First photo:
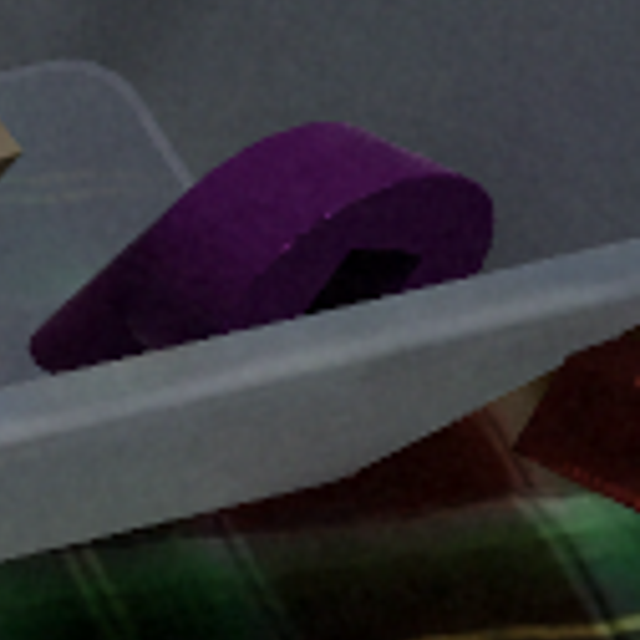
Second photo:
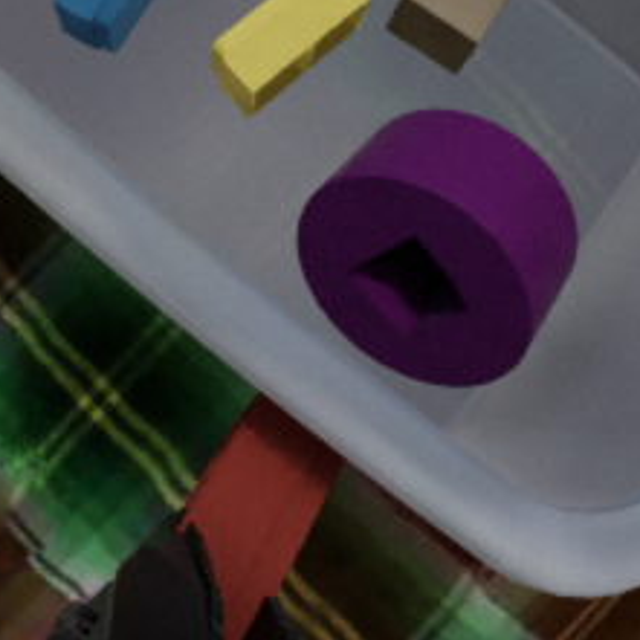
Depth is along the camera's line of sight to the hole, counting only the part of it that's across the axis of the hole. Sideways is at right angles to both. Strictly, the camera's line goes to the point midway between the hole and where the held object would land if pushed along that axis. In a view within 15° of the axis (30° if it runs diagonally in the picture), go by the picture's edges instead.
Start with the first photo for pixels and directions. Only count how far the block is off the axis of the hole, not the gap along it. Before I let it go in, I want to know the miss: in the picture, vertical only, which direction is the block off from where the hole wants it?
Up
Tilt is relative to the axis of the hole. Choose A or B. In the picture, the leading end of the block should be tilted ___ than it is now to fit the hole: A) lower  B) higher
B
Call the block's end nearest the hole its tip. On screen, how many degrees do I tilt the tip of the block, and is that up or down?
5°, up
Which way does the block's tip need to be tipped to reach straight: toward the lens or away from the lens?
Away from the lens, by 6°.
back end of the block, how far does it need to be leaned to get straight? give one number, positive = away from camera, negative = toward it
-6°
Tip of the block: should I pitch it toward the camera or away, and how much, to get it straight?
Away, 6°
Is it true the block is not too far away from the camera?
Yes
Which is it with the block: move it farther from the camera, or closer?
Move it farther from the camera, 5.2 mm.
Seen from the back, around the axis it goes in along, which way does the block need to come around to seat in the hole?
Clockwise
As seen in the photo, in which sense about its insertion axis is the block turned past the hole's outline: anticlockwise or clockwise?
anticlockwise
